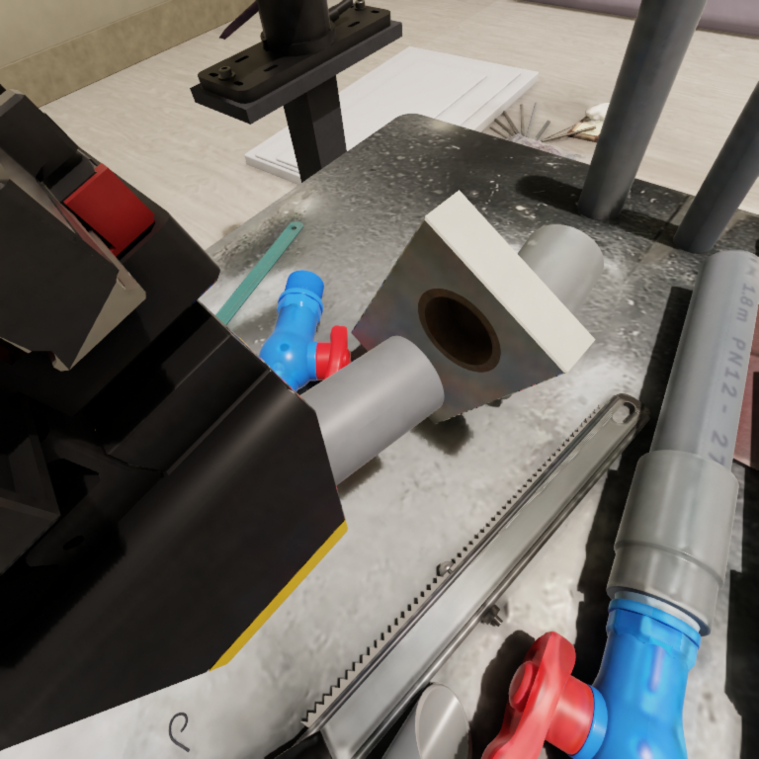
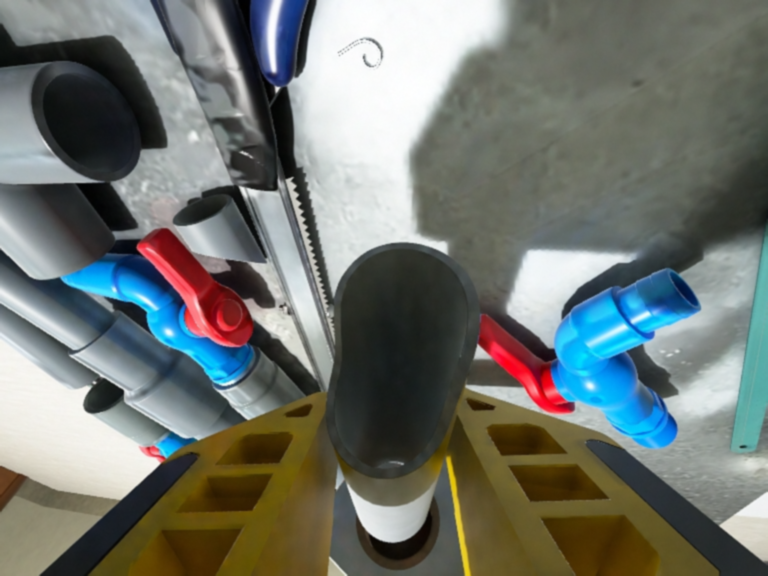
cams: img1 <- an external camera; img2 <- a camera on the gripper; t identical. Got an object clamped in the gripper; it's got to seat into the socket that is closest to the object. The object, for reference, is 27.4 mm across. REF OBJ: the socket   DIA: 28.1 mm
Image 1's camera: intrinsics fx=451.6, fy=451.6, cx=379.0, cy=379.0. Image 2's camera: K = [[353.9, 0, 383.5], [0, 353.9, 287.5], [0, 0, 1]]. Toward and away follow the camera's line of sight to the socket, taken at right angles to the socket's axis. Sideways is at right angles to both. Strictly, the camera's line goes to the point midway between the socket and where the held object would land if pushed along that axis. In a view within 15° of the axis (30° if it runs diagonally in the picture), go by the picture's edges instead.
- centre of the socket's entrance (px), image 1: (456, 332)
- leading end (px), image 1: (414, 372)
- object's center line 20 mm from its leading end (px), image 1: (365, 406)
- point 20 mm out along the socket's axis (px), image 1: (418, 369)
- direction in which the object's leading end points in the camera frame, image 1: [0.77, -0.53, 0.35]
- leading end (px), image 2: (392, 497)
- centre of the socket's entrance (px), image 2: (397, 517)
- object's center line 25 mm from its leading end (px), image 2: (391, 477)
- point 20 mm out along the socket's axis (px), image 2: (391, 501)
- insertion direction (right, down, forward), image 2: [0.14, 0.73, 0.67]
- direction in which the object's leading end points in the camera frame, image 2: [0.02, 0.69, 0.73]
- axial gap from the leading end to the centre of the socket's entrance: 21 mm
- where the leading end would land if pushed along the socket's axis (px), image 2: (398, 514)
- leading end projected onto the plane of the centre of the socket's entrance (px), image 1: (455, 333)
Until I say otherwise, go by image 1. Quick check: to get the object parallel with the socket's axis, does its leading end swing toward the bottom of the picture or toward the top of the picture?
up
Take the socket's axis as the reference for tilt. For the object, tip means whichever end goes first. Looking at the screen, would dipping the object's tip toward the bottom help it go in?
No
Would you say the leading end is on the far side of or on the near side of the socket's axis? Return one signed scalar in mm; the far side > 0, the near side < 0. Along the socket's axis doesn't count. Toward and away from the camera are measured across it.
1
